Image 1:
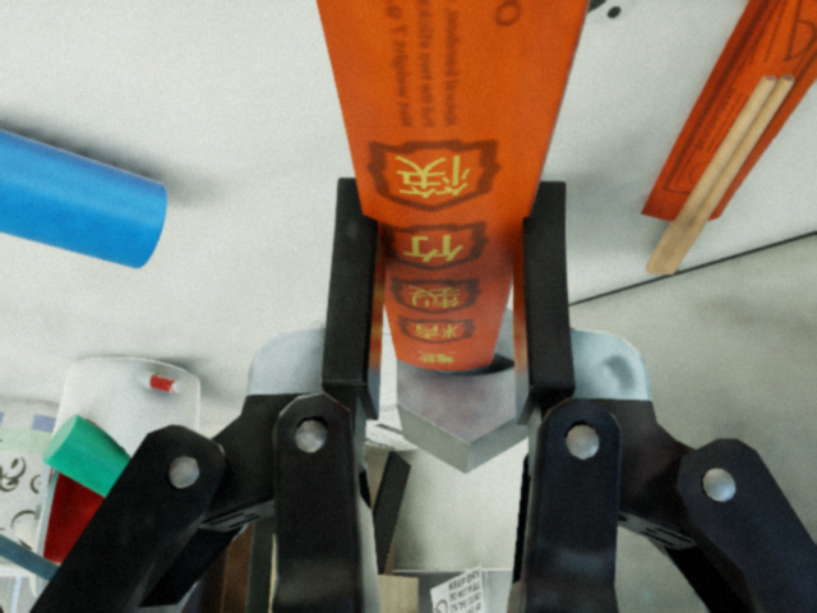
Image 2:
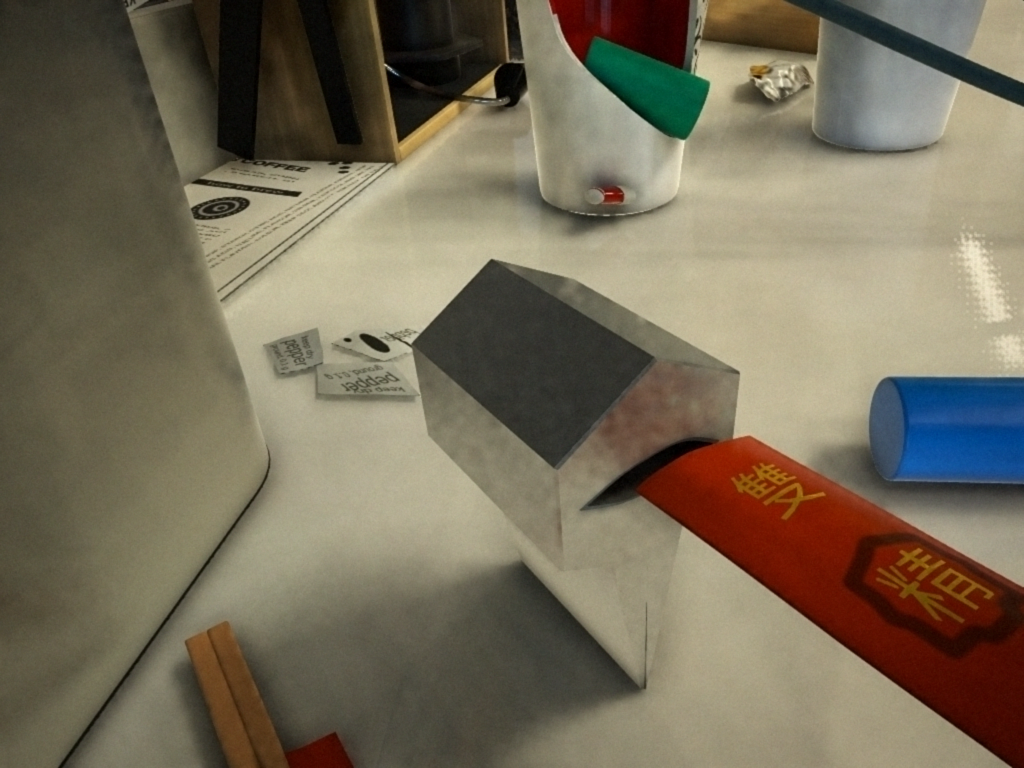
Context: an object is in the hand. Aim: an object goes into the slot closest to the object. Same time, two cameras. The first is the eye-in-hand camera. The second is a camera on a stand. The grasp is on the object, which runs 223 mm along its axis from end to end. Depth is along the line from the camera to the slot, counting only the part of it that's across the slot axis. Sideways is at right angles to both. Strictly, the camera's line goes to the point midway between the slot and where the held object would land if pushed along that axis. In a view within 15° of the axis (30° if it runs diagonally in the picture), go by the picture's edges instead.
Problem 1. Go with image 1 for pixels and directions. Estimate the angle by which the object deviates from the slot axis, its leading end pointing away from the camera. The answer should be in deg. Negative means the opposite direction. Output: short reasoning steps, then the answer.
Leading end at [444, 361]
50 mm back along its center line: [445, 310]
If it were straight, that would be at [444, 296]
The difference has a component of 14.1 px nearer to the camera
At about 4.15 px/mm, that's 14.1 / 4.15 = 3.4 mm
Its back end leans asin(3.4 / 50) = 4° that way, so its leading end points further from the camera
Answer: +4

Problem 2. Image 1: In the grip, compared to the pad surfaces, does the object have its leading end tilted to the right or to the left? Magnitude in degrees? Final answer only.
0 deg

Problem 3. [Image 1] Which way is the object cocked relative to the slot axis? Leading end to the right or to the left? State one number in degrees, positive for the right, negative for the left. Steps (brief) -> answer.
Leading end at [444, 361]
50 mm back along its center line: [445, 310]
If it were straight, that would be at [444, 296]
The difference has a component of 2.1 px to the right
At about 4.45 px/mm, that's 2.1 / 4.45 = 0.5 mm
Its back end leans asin(0.5 / 50) = 1° that way, so its leading end points to the left
Answer: -1

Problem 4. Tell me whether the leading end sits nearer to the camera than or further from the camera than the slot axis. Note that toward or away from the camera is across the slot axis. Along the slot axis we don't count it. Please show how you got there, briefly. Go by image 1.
Image 1: leading end at [444, 361], slot at [468, 362]
Image 2: leading end at [692, 459], slot at [653, 471]
Let g be the gap along the axis, d the offset away from image 1's camera, and s the offset to the right in image 1
s ≈ -6.9 mm
In image 1 it looks -0.5 mm out along the axis: 0.29 g + 0.95 d + 0.05 s = -0.5
In image 2 it looks 4.1 mm out along the axis: 0.84 g + 0.41 d - 0.36 s = 4.1
Solving: g = 2.4 mm, d = -0.9 mm
Answer: Nearer
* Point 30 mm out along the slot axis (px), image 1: [471, 327]
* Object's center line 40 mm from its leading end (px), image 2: [903, 594]
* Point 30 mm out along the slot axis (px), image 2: [793, 578]
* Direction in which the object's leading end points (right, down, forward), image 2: [-0.54, -0.38, 0.75]
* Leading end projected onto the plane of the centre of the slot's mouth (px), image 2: [682, 453]
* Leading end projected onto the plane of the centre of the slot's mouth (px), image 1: [444, 364]
